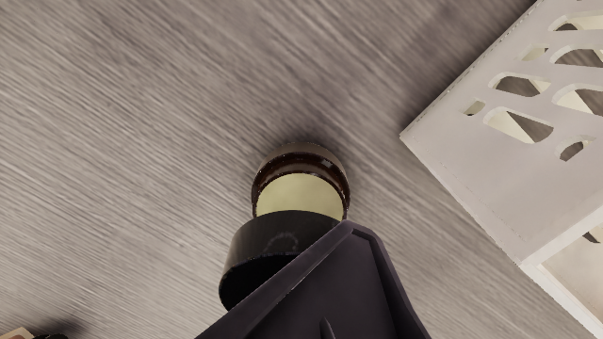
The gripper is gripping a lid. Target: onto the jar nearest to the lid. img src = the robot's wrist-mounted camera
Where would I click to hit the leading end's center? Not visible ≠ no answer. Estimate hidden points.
(296, 257)

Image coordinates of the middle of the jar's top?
(299, 213)

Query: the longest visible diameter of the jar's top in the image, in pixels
95 px

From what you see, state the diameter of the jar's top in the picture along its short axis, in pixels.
82 px

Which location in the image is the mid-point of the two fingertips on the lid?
(287, 263)

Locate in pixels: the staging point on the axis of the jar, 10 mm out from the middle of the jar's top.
(298, 227)

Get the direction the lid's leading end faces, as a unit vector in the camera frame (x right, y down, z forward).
[0.04, -0.61, 0.79]

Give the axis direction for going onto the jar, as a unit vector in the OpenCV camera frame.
[0.03, -0.38, 0.92]

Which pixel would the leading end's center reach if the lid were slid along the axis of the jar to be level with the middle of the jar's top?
(299, 214)

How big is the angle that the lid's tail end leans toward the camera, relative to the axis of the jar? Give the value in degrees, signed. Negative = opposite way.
-15

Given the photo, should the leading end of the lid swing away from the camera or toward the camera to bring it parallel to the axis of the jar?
Away
